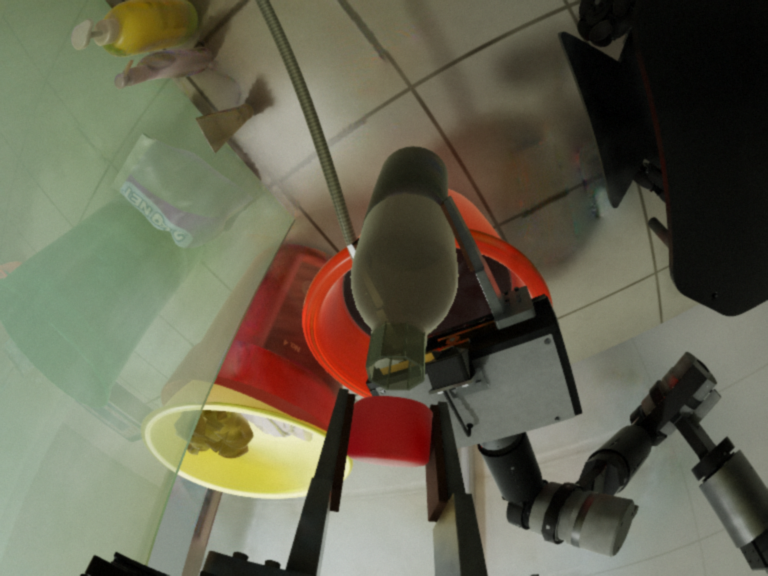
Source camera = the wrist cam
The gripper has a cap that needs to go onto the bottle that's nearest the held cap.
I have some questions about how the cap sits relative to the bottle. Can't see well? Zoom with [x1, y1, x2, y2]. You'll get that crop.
[310, 290, 480, 460]
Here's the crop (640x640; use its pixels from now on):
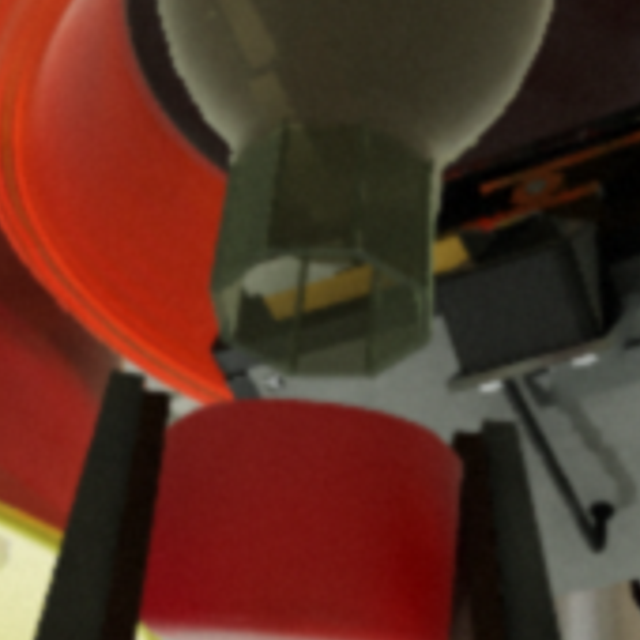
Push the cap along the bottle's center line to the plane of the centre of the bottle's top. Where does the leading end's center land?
[323, 321]
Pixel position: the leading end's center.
[313, 437]
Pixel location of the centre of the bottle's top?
[321, 317]
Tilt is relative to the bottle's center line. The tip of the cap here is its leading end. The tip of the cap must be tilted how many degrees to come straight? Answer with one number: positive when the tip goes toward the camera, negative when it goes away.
-18°
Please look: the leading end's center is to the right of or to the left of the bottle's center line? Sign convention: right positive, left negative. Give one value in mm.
+0.3
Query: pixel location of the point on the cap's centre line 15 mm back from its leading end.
[297, 576]
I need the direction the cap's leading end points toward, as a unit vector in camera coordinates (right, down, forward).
[0.11, -0.83, 0.55]
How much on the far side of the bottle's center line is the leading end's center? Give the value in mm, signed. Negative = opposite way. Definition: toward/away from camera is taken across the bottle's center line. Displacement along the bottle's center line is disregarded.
+0.6
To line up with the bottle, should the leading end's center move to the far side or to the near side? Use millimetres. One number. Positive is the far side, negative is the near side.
-0.6
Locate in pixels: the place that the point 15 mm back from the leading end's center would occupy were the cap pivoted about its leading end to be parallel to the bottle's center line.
[302, 562]
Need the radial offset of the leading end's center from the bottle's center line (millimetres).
0.7
